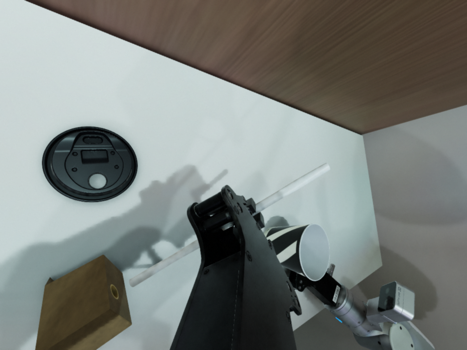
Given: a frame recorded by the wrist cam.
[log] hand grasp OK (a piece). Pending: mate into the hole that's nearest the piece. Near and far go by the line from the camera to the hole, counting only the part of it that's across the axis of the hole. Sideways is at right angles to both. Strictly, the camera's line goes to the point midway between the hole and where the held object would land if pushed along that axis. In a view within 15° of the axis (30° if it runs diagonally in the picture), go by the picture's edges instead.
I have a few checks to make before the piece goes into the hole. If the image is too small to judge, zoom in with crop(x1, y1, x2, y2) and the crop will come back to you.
crop(90, 240, 190, 340)
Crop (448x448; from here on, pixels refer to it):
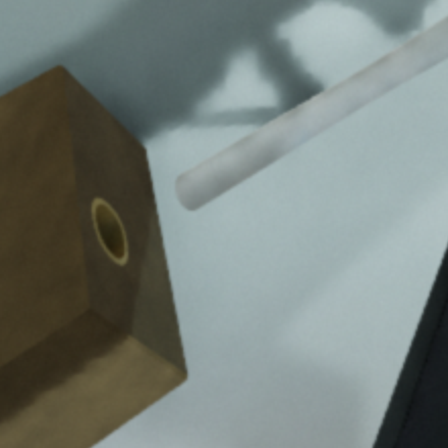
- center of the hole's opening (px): (110, 230)
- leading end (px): (189, 191)
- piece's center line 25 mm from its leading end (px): (292, 130)
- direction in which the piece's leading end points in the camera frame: [-0.86, 0.52, 0.02]
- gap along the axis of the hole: 0.015 m
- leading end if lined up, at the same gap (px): (186, 183)
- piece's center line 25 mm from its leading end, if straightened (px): (306, 118)
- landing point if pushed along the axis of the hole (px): (112, 239)
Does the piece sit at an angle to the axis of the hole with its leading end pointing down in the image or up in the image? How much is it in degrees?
1 degree up
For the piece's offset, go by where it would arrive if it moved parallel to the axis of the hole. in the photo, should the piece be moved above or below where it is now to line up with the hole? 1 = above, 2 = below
1
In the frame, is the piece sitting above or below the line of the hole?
Below
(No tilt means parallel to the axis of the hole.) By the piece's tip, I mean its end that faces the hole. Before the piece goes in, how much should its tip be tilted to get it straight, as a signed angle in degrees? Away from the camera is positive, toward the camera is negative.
-24°
